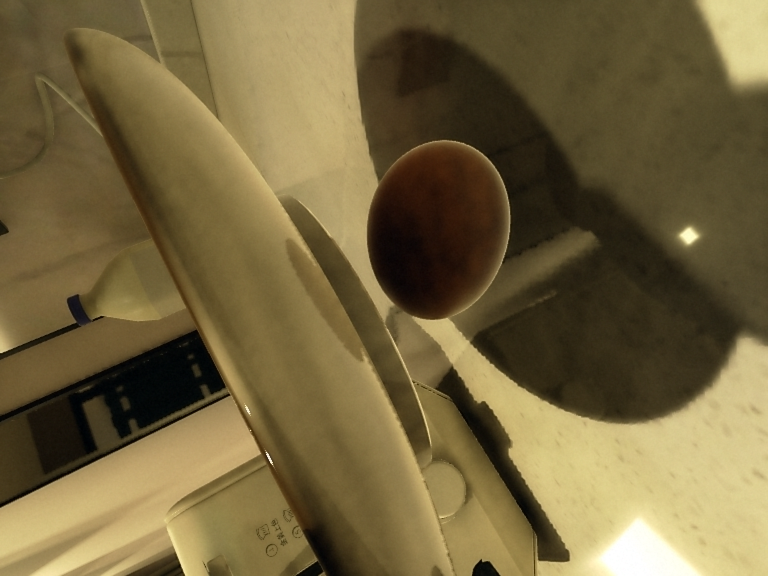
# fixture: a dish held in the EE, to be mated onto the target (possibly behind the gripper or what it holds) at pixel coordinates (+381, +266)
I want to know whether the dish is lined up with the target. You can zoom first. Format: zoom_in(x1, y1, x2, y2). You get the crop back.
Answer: zoom_in(170, 110, 600, 540)
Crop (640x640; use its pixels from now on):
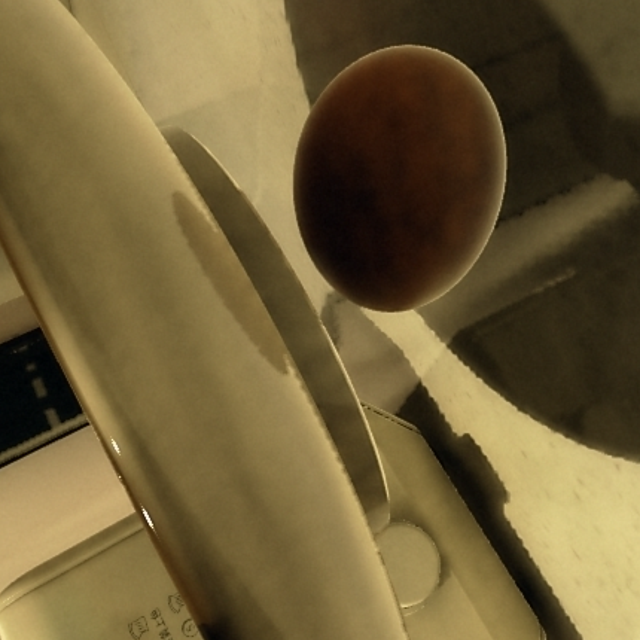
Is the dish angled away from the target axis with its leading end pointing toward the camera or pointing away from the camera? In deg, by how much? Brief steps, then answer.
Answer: If it were straight, the dish would be seen about 78° from end-on
It's seen about 79° from end-on
Its back end leans 79 - 78 = 1° away from the camera, so its leading end points toward the camera
Answer: Toward, 1 degree
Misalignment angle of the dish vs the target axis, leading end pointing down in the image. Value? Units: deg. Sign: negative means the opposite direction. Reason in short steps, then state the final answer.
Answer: Leading end at x=265, y=333
30 mm back along its center line: x=124, y=407
If it were straight, that would be at x=122, y=403
The difference has a component of 5.2 px down in the image
At about 5.39 px/mm, that's 5.2 / 5.39 = 1.0 mm
Its back end leans asin(1.0 / 30) = 2° that way, so its leading end points up in the image
Answer: -2
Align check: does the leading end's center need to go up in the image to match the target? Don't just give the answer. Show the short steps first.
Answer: Leading end at x=265, y=333, target at x=314, y=232
Gap along the axis ≈ 16.4 mm
Pushed straight on, it lands at x=336, y=298
Its miss has a component of 69.5 px down in the image
Scale that way ≈ 4.99 px/mm
Offset = 69.5 / 4.99 = 13.9 mm
Answer: Yes
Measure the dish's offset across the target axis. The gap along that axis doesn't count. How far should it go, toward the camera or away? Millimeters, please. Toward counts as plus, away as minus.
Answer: +4.9 mm
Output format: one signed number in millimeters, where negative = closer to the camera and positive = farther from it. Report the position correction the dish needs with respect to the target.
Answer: -4.9
